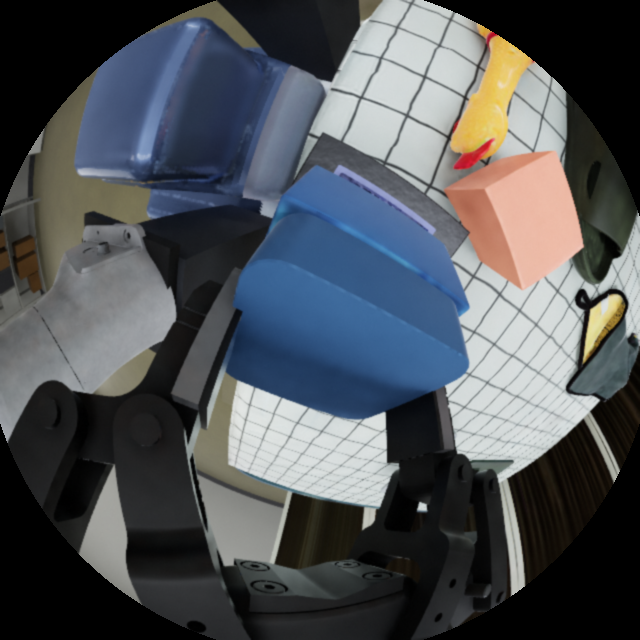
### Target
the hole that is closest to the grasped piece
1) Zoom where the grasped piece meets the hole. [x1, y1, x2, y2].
[180, 110, 510, 440]
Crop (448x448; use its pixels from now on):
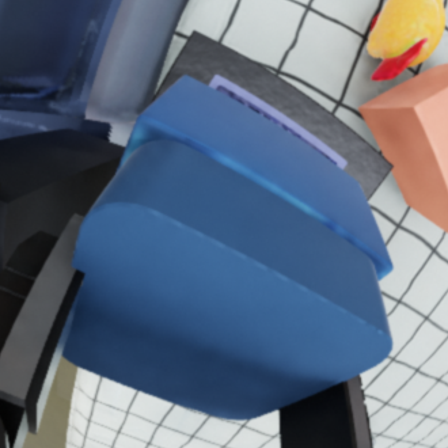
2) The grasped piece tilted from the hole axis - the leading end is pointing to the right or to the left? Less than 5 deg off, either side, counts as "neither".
neither
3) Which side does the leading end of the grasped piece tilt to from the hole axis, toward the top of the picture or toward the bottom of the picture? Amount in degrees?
19 deg up
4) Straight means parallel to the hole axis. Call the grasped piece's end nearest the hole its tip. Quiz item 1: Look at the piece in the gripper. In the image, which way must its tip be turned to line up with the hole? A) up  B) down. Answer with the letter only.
B
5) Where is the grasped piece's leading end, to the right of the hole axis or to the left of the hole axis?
Left
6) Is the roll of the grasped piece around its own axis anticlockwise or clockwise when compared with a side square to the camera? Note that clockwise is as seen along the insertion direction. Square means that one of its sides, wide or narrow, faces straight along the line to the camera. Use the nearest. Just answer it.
Clockwise
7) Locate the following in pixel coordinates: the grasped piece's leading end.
(228, 200)
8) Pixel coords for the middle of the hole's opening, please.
(243, 179)
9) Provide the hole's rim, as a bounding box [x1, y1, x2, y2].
[151, 84, 337, 265]
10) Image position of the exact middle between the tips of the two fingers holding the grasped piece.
(209, 308)
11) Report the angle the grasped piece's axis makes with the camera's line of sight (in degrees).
33
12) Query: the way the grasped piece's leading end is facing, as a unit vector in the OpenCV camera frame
[0.18, -0.74, 0.65]
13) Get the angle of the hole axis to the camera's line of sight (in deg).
10
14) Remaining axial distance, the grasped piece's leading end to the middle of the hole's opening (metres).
Unclear from nearly end-on: roughly 0.032 to 0.048 m. A look from the side would help.
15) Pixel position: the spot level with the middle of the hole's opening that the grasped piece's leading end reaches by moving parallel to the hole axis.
(233, 177)
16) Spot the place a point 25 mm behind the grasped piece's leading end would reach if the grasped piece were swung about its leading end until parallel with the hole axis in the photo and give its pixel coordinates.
(223, 224)
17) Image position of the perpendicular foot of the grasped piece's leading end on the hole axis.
(242, 203)
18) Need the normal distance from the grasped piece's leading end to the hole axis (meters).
0.005
